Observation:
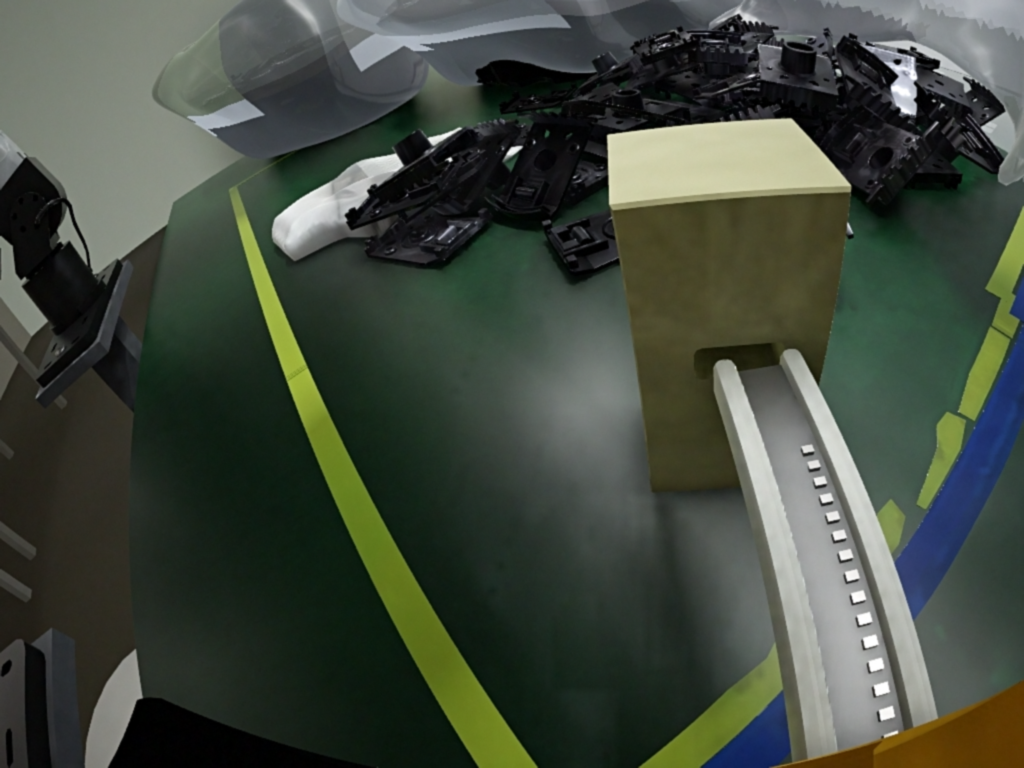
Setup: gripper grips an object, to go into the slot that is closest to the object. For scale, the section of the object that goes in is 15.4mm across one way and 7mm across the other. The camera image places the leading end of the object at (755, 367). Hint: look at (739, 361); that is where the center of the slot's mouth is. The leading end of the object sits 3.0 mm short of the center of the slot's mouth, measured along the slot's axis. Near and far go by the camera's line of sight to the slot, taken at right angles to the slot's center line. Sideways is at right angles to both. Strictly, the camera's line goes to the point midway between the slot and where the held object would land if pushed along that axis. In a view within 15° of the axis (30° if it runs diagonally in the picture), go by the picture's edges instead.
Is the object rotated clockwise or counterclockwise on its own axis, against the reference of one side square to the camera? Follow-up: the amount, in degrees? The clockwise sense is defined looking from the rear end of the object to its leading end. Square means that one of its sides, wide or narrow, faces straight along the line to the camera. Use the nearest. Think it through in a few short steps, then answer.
Across its leading end, its midline runs from (711, 374) to (797, 360)
Square to the camera, that would run from (714, 385) to (795, 348)
So it's rolled about 20° clockwise
=> Clockwise, 20 degrees
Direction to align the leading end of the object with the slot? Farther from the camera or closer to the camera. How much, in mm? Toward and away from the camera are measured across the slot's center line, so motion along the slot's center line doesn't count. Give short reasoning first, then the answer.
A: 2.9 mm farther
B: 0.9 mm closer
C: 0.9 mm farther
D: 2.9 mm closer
Leading end at (755, 367), slot at (739, 361)
Gap along the axis ≈ 3.0 mm
Pushed straight in, it lands at (752, 354)
Its miss has a component of 3.7 px closer to the camera
Scale that way ≈ 4.06 px/mm
Offset = 3.7 / 4.06 = 0.9 mm
=> C
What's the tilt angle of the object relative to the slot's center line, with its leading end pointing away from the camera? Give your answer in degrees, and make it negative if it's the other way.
4
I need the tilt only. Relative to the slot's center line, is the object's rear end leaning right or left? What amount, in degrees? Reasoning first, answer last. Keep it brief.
Leading end at (755, 367)
50 mm back along its center line: (851, 664)
If it were straight, that would be at (800, 682)
The difference has a component of 50.2 px right
At about 8.6 px/mm, that's 50.2 / 8.6 = 5.8 mm
Its rear end leans asin(5.8 / 50) = 7° that way, so its leading end points left
=> Right, 7 degrees
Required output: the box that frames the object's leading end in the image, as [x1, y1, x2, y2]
[711, 344, 798, 389]
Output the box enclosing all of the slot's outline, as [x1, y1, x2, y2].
[693, 341, 785, 380]
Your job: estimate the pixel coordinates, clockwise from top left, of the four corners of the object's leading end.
(711, 357), (798, 344), (795, 376), (712, 389)
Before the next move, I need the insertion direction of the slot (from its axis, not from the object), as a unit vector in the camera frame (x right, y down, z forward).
[0.15, -0.74, 0.66]
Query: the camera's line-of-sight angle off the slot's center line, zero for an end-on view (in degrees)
46 degrees
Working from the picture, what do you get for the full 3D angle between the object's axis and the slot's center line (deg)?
8 degrees
